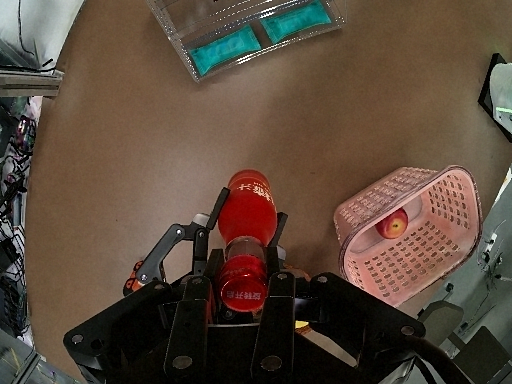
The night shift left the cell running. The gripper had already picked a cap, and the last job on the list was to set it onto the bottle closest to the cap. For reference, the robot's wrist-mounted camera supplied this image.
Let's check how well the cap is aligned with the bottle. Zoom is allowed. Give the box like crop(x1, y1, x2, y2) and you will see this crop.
crop(210, 220, 310, 320)
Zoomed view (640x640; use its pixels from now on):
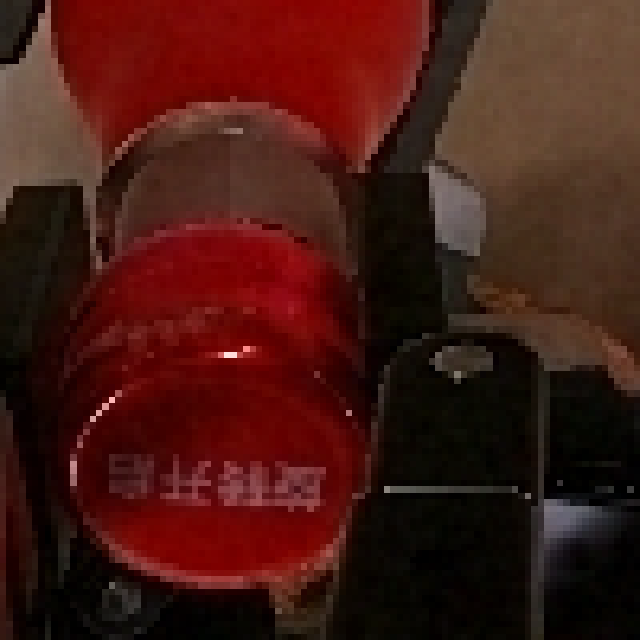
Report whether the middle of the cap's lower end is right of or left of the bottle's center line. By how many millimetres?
0 mm
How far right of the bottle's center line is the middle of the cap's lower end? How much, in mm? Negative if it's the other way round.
0
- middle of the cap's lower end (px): (221, 349)
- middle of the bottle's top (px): (227, 321)
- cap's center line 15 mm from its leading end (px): (217, 450)
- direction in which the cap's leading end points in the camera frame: [-0.01, -0.29, 0.96]
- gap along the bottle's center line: 7 mm
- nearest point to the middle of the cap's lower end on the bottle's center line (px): (226, 364)
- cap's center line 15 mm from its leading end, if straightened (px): (217, 451)
